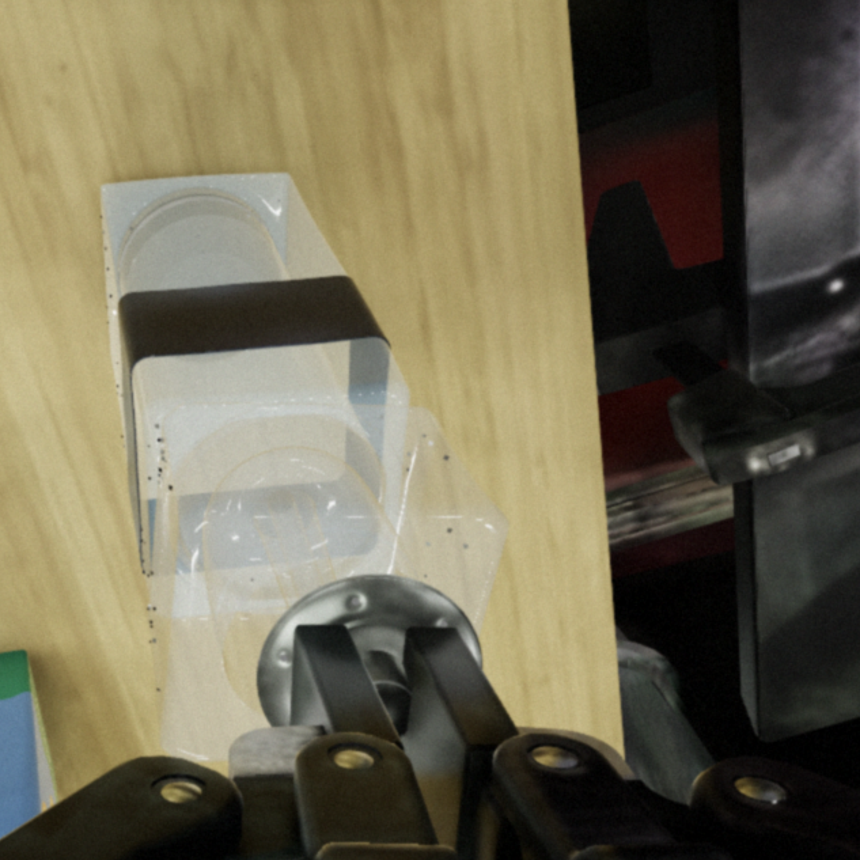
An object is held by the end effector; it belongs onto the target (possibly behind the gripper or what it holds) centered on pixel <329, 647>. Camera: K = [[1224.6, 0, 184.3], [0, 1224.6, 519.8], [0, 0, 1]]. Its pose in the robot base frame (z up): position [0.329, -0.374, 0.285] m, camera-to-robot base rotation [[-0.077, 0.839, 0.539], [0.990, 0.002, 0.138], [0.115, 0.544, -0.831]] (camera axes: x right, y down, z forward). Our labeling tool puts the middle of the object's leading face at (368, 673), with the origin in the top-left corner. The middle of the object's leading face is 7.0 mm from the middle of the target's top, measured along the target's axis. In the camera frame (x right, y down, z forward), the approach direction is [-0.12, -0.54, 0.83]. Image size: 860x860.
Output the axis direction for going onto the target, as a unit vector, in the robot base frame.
[0.00, 0.00, -1.00]
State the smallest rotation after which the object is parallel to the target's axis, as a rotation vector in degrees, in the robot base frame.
[-6, 9, 0]
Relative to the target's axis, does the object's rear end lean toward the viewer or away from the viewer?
Toward
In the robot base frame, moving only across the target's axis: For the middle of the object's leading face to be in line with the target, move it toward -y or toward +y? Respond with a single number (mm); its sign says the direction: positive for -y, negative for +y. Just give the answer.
4
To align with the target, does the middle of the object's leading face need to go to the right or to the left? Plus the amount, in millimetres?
Left, 4 mm
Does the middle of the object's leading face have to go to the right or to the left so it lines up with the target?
Left
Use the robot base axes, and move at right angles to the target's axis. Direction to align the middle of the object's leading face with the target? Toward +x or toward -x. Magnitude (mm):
+x, 1 mm
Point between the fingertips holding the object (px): (371, 690)
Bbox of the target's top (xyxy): [161, 512, 516, 767]
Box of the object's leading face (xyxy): [256, 573, 481, 767]
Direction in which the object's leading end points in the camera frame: [-0.02, -0.41, 0.91]
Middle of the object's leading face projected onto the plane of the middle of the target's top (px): (357, 642)
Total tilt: 11°
